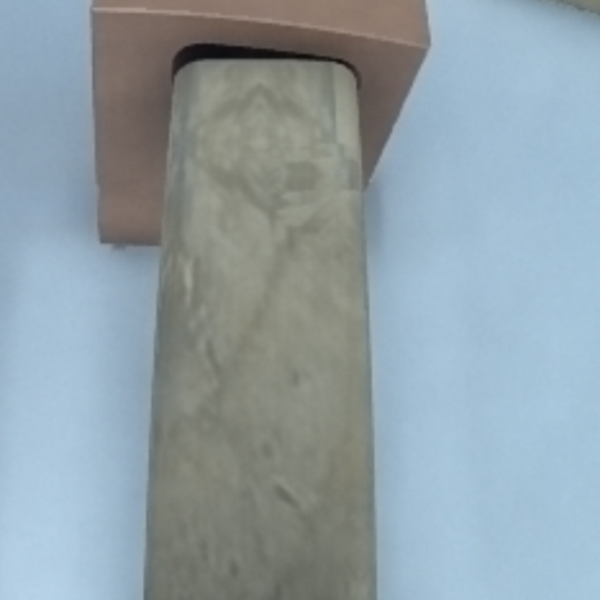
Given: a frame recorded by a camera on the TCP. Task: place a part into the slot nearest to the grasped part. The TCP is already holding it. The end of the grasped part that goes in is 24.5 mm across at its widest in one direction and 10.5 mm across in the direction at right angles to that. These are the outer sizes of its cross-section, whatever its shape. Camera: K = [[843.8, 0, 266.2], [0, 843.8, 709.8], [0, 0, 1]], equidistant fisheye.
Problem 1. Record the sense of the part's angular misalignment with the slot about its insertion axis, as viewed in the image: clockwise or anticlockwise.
anticlockwise
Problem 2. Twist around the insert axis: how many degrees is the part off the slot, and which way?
8°, counterclockwise
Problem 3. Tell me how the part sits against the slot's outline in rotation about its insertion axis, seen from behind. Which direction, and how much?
Counterclockwise, 8 degrees
